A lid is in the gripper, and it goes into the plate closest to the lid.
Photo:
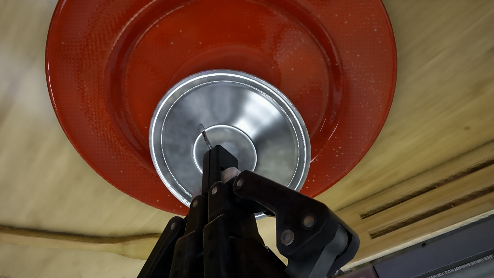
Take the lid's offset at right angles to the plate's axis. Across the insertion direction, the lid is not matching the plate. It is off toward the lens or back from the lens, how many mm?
Back from the lens, 12.8 mm.
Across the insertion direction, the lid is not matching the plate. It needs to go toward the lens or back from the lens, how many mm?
Toward the lens, 12.8 mm.
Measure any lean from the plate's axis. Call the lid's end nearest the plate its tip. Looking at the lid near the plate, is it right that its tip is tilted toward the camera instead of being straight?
No
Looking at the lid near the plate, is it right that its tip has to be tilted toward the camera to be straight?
Yes
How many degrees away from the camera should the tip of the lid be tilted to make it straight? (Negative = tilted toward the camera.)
-16°
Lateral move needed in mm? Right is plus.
3.0 mm
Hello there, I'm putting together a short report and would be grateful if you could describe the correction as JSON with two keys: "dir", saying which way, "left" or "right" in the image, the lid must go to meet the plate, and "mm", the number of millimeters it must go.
{"dir": "right", "mm": 3.0}
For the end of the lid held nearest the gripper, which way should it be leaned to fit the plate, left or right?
right
